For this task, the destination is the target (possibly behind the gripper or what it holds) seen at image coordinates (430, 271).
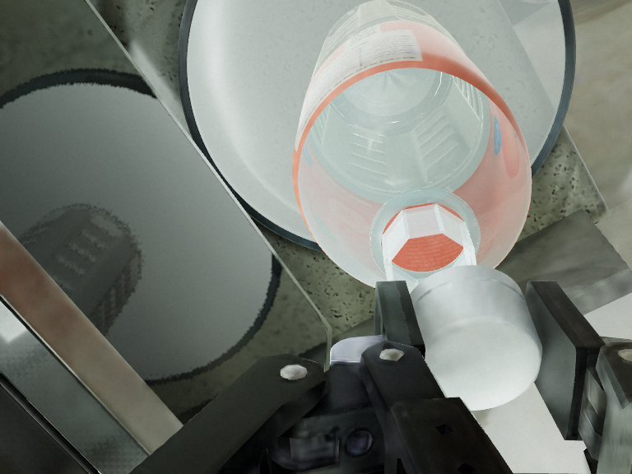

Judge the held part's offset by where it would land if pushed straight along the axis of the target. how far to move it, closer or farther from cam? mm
closer, 8.1 mm
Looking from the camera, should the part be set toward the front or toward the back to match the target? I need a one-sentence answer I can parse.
It should be set toward the front.
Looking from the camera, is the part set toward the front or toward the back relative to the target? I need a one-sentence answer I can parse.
It is set toward the back.
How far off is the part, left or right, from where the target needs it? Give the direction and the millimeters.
5.7 mm right
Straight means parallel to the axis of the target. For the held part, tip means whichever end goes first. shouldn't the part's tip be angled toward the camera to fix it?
no
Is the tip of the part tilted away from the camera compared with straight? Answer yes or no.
no
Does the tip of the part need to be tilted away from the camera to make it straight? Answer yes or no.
yes
